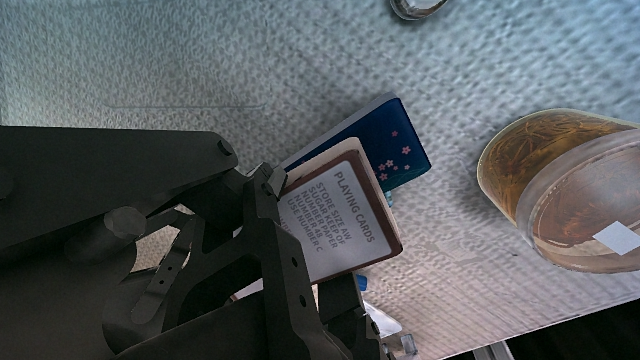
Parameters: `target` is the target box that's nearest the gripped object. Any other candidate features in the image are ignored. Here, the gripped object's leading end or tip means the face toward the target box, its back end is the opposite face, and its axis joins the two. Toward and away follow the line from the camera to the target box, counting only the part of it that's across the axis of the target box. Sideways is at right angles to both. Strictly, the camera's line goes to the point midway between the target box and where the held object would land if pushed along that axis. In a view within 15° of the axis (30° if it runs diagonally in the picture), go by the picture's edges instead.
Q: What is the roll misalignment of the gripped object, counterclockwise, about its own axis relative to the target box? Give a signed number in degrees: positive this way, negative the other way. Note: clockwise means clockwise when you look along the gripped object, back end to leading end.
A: -3.2
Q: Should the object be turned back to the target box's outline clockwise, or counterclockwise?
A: counterclockwise
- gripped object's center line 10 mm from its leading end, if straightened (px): [289, 232]
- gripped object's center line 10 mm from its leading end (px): [290, 232]
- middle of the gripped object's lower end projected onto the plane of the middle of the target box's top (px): [304, 199]
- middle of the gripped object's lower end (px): [294, 222]
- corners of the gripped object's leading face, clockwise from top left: [200, 221], [353, 133], [405, 223], [254, 281]
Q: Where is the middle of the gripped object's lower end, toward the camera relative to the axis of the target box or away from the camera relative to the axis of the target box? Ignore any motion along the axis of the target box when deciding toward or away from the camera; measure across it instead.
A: away
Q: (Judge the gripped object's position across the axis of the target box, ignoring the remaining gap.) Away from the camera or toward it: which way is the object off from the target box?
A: away
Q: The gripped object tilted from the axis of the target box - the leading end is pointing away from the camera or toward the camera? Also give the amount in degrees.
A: away, 3.7°
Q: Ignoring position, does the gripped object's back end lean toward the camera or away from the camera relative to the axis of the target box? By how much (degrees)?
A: toward, 3.7°
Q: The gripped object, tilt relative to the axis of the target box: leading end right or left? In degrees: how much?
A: 0.0°
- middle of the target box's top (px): [305, 197]
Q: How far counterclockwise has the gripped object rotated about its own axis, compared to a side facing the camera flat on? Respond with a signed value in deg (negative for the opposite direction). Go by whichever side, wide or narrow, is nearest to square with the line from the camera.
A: -35.0
